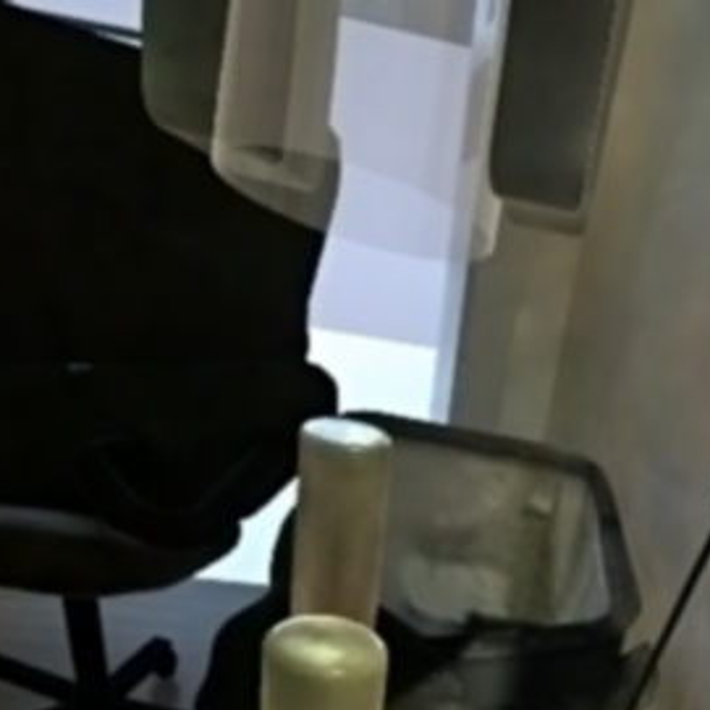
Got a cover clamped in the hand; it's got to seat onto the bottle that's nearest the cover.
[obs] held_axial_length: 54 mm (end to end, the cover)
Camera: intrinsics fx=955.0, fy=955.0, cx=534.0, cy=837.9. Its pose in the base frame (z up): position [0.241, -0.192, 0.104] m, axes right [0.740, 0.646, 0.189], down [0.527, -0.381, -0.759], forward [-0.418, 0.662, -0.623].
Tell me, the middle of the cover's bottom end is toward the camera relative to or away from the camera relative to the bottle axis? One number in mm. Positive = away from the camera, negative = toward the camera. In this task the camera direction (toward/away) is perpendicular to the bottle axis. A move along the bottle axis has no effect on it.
2.6
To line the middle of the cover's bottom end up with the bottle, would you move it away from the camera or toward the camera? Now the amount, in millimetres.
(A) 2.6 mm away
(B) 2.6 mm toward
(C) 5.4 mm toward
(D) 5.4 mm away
B
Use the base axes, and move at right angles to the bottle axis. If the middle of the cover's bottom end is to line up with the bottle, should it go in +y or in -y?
-y
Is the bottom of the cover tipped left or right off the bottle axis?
Left
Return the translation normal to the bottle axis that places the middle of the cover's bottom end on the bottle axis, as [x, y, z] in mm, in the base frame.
[1.8, -2.0, 0.0]
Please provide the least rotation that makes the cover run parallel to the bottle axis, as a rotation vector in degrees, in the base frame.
[18, 12, 0]
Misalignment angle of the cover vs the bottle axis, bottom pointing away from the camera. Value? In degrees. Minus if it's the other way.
-21
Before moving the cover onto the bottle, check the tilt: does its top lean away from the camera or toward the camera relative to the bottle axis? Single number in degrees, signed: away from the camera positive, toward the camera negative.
21
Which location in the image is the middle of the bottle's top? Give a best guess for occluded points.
(326, 640)
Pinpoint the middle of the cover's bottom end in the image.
(357, 210)
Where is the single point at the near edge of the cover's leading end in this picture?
(366, 169)
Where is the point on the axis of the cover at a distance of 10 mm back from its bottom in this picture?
(380, 58)
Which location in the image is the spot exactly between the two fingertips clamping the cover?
(391, 184)
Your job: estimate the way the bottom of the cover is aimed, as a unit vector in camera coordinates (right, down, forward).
[-0.23, 0.93, 0.29]
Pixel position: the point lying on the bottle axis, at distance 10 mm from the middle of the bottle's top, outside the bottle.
(332, 543)
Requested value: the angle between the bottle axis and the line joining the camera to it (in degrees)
61°
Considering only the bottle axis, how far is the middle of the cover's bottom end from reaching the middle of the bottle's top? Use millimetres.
35.7 mm
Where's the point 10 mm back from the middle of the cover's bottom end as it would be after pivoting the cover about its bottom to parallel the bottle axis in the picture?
(367, 44)
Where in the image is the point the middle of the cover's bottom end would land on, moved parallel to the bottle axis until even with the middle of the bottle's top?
(330, 628)
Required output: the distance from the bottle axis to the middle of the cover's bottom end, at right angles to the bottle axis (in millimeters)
2.7 mm
